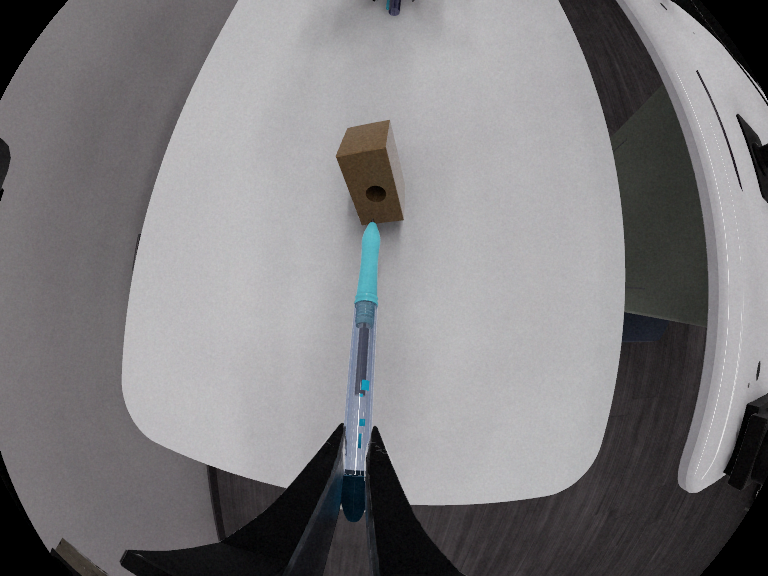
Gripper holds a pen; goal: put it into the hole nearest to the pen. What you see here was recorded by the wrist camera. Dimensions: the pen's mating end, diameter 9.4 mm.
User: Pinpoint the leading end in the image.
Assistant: [373, 218]
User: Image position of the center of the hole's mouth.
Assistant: [375, 194]
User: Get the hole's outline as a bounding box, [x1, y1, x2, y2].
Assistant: [365, 185, 386, 202]
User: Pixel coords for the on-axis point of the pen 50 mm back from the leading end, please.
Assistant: [366, 296]
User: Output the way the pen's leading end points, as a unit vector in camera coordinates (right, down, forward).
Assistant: [0.03, -0.83, 0.55]
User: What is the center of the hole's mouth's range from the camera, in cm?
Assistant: 16.3 cm
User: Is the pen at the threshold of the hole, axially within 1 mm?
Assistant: No
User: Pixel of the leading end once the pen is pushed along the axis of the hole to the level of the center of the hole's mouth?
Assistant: [374, 207]
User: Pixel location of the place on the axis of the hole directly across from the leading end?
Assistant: [374, 204]
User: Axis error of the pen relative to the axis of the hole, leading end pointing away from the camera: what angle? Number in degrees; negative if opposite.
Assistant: -1
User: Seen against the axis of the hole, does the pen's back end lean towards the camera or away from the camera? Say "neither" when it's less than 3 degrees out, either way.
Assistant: neither
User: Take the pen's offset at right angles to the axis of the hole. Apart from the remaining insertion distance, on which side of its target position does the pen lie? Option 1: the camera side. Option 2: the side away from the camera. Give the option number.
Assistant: 2
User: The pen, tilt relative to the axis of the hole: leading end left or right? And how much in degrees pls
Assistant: Left, 2 degrees
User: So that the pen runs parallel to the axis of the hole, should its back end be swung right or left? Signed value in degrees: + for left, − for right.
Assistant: 2
